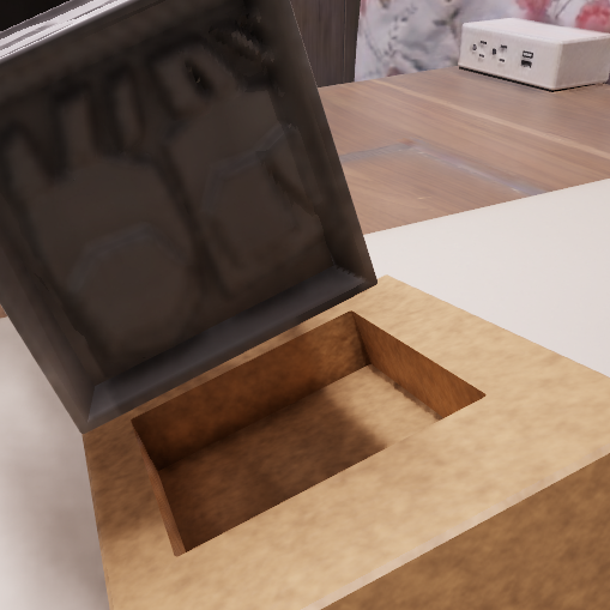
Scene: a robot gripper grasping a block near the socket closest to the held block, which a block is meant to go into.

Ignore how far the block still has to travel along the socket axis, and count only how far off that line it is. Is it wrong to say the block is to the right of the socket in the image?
Yes

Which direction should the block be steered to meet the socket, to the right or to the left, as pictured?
It should be steered to the right.

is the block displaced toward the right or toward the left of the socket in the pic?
toward the left

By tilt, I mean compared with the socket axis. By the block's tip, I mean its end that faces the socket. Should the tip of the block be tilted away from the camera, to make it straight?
No

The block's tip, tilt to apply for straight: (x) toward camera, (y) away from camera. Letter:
x

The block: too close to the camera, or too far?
Too far

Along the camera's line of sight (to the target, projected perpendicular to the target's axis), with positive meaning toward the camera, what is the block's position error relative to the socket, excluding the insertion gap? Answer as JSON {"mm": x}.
{"mm": -5}

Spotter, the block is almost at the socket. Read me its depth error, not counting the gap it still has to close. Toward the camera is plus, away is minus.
-5 mm
